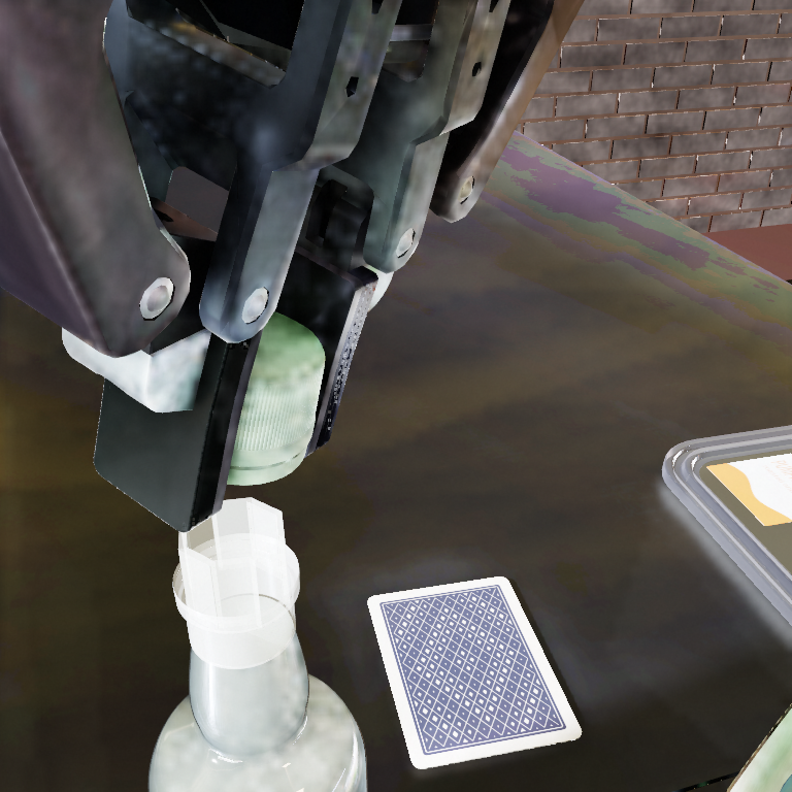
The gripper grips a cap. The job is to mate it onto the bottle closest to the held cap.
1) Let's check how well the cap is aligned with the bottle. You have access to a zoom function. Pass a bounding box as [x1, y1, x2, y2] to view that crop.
[100, 330, 440, 670]
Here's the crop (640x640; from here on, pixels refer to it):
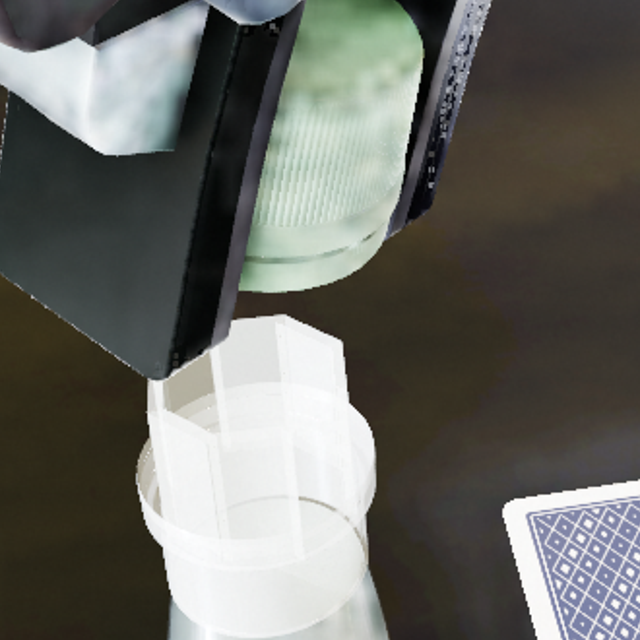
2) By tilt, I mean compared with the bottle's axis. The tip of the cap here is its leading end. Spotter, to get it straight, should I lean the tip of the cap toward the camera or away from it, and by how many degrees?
Toward the camera, 5.4°
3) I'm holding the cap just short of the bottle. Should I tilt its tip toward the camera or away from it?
Toward the camera.
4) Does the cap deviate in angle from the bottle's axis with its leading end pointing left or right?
left
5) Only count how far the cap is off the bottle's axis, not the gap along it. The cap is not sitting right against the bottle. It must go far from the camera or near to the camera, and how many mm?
Far from the camera, by 3.2 mm.
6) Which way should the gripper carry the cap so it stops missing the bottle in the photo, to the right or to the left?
It should carry it to the left.
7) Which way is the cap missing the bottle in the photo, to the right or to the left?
It's missing it to the right.
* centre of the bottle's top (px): (247,375)
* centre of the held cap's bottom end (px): (252,205)
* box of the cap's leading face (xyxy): [112, 128, 387, 293]
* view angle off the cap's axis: 53.5 deg
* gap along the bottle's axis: 21.9 mm
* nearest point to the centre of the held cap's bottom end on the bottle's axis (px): (225,190)
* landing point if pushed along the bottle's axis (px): (272,392)
